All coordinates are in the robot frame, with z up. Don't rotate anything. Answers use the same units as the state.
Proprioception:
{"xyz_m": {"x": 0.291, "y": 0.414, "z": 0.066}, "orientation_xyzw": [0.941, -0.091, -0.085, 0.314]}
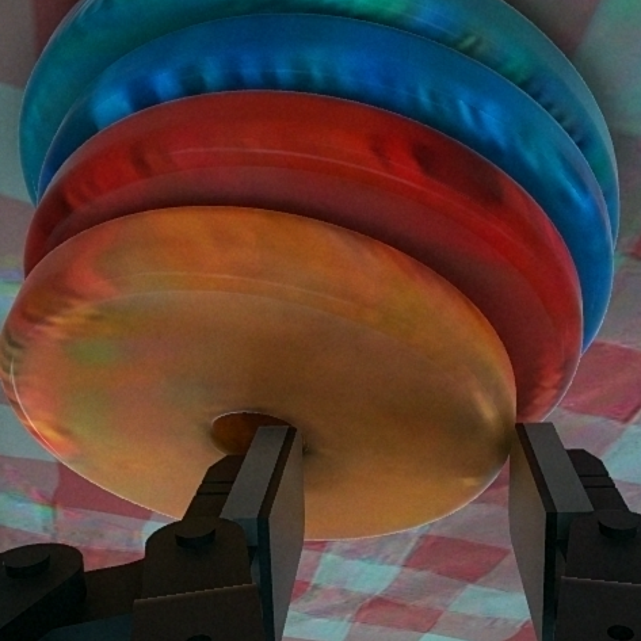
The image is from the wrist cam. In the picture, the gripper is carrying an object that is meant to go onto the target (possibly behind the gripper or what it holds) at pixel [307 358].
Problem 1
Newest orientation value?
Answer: [0.941, -0.091, -0.085, 0.314]

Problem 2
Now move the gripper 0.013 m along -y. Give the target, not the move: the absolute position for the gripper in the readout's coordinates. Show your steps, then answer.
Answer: Now at {"x": 0.291, "y": 0.414, "z": 0.066}
Move by {"x": 0.000, "y": -0.013, "z": 0.000}
x: 0.291 + 0.000 = 0.291
y: 0.414 - 0.013 = 0.401
z: 0.066 + 0.000 = 0.066
Answer: {"x": 0.291, "y": 0.401, "z": 0.066}

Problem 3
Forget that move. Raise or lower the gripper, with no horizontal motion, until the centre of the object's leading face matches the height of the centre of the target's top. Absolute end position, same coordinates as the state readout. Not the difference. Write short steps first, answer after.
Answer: Now at {"x": 0.291, "y": 0.414, "z": 0.066}
Move by {"x": 0.000, "y": 0.000, "z": -0.001}
x: 0.291 + 0.000 = 0.291
y: 0.414 + 0.000 = 0.414
z: 0.066 - 0.001 = 0.065
Answer: {"x": 0.291, "y": 0.414, "z": 0.065}
